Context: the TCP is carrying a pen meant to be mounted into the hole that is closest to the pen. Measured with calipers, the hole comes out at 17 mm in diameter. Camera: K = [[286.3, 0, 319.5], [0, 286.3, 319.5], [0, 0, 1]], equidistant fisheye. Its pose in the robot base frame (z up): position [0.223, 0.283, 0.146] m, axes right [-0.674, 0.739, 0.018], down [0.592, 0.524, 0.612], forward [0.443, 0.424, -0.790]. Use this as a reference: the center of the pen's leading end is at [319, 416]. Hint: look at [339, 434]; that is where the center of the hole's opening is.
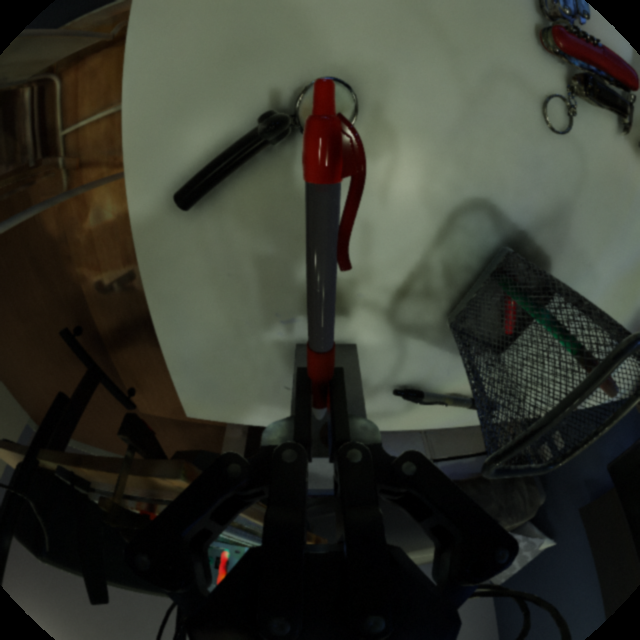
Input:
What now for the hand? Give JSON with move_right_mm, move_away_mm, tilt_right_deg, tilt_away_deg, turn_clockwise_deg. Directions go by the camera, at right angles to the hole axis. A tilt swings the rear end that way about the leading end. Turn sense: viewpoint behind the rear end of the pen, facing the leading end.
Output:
{"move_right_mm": 11.1, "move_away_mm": -7.4, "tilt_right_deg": 0, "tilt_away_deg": 2, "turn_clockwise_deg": 0}
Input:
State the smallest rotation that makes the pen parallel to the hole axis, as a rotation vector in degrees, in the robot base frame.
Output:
[2, -2, 0]
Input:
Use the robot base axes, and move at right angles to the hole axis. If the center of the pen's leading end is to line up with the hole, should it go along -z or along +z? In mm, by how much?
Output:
8.4 mm +z
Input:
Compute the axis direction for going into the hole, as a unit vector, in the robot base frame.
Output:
[0.75, 0.66, 0.00]
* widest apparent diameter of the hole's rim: 32 px
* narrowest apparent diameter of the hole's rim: 27 px
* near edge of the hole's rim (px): [338, 448]
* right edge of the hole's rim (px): [355, 435]
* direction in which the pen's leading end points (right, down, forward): [-0.01, 0.76, 0.64]
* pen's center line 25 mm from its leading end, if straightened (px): [319, 387]
